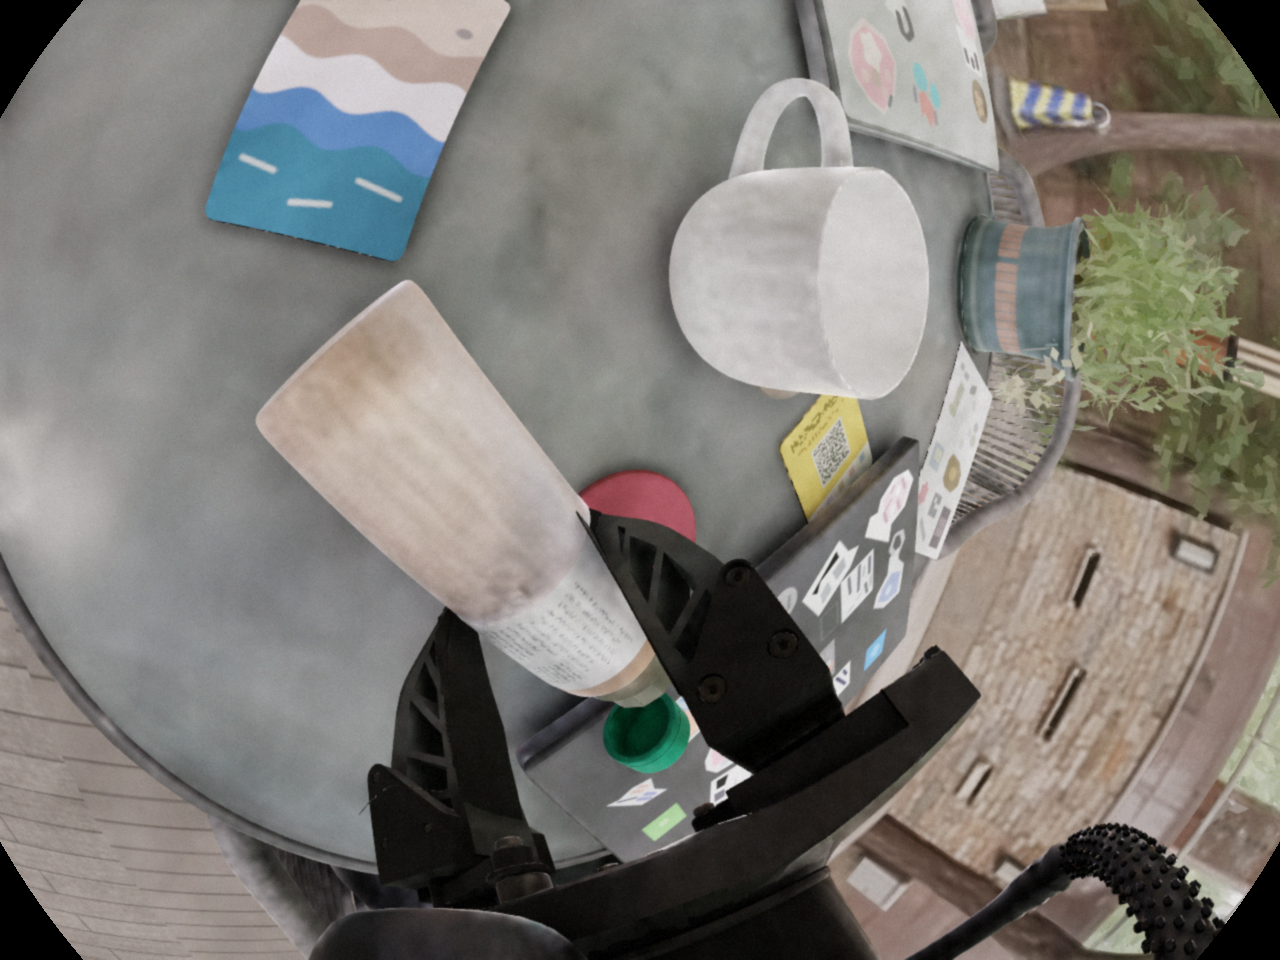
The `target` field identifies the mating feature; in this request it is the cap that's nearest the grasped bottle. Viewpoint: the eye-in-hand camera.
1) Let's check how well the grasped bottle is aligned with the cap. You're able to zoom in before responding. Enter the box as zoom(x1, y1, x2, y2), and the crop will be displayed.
zoom(400, 440, 870, 910)
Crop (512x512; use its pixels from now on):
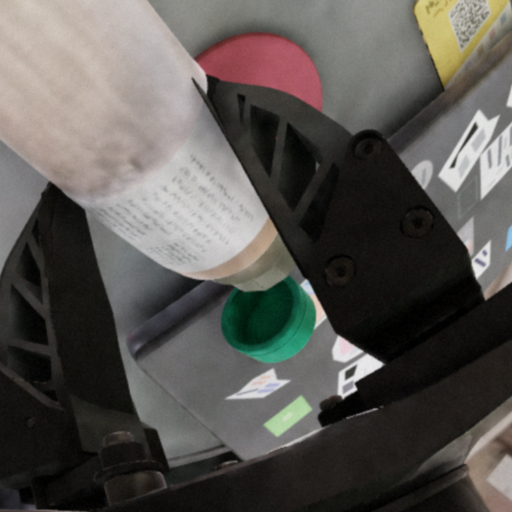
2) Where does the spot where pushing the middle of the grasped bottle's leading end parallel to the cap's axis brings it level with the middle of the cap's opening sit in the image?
(302, 287)
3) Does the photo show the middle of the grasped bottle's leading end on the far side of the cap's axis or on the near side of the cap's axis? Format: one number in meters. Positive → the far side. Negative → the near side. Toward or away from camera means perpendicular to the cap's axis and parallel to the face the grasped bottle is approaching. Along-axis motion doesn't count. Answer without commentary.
-0.011
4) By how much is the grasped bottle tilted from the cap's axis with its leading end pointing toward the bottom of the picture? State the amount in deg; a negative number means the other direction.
-1
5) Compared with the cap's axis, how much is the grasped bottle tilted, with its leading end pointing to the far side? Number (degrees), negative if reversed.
7
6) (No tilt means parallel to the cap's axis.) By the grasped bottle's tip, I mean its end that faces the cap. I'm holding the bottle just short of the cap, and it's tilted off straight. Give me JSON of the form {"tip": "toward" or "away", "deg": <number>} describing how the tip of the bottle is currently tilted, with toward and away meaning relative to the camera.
{"tip": "away", "deg": 7}
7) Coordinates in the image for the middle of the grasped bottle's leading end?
(260, 250)
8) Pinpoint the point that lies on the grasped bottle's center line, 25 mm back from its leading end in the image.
(227, 221)
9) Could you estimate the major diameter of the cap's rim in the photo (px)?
77
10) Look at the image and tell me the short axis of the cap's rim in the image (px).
58
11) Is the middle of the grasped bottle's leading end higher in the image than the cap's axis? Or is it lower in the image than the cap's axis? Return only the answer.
Higher
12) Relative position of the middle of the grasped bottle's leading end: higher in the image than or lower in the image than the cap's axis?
Higher
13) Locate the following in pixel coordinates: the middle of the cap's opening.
(258, 309)
